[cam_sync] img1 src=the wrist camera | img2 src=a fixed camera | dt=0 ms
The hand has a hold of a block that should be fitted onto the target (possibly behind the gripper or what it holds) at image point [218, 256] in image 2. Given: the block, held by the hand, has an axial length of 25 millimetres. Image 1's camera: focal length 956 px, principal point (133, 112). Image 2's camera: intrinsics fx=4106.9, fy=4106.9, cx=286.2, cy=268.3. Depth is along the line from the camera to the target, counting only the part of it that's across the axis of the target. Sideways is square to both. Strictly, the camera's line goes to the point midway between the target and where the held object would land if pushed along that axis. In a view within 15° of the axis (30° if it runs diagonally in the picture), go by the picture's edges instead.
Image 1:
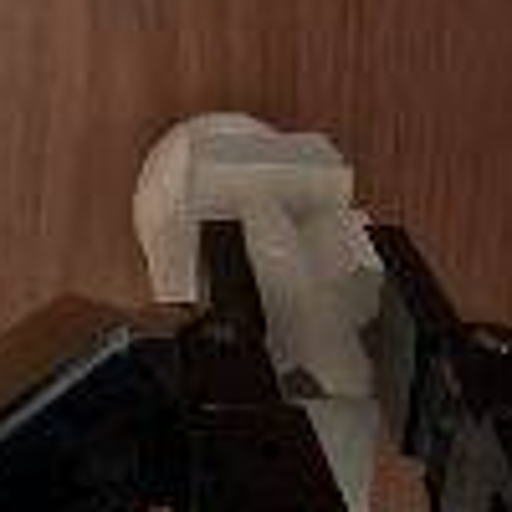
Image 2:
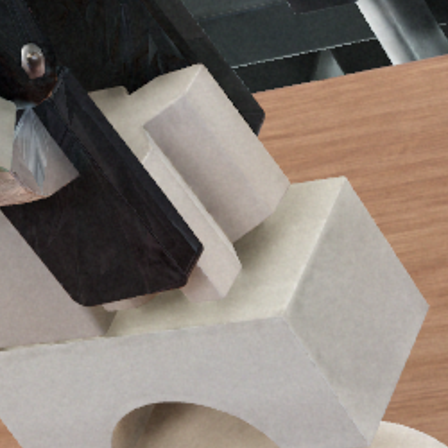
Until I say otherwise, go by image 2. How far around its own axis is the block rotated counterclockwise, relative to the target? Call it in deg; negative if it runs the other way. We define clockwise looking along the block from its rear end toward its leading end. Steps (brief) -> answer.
Across its leading end, its midline runs from (163, 307) to (232, 189)
Matched to the target, that would run from (171, 305) to (225, 191)
So it's rolled about 6° clockwise
Final answer: -6
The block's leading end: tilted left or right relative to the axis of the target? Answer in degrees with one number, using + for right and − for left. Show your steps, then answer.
Leading end at (198, 247)
10 mm back along its center line: (162, 200)
If it were straight, that would be at (166, 199)
The difference has a component of 3.8 px left
At about 6.85 px/mm, that's 3.8 / 6.85 = 0.6 mm
Its rear end leans asin(0.6 / 10) = 3° that way, so its leading end points right
Final answer: 3
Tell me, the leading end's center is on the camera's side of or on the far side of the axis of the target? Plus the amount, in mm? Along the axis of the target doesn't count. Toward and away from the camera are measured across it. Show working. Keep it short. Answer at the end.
Image 2: leading end at (198, 247), target at (218, 256)
Image 1: leading end at (288, 261), target at (269, 253)
Let g be the gap along the axis, d the offset away from image 2's camera, and s the offset to the right in image 2
s ≈ -1.7 mm
In image 2 it looks 2.7 mm out along the axis: 0.84 g + 0.54 d = 2.7
In image 1 it looks 2.8 mm across the axis (right is positive): -0.94 d - 0.35 s = 2.8
Solving: g = 4.7 mm, d = -2.3 mm
Final answer: Camera's side, 2.3 mm
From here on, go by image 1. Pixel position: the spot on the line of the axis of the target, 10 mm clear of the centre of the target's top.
(276, 272)
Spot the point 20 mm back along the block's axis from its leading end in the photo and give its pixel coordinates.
(305, 313)
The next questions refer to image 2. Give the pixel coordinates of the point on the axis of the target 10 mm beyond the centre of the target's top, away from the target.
(187, 209)
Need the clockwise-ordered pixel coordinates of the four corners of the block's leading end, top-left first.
(173, 197), (293, 182), (224, 300), (104, 313)
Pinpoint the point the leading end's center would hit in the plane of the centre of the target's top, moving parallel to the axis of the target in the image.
(213, 270)
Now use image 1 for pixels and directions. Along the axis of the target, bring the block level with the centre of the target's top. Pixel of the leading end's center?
(285, 252)
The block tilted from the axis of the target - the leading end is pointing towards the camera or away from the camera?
Towards
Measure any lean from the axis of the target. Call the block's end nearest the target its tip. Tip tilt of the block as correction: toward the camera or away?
As correction, the tip should be tilted 4° away from the camera.
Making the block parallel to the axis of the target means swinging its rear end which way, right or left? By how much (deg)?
Right, 1 degree
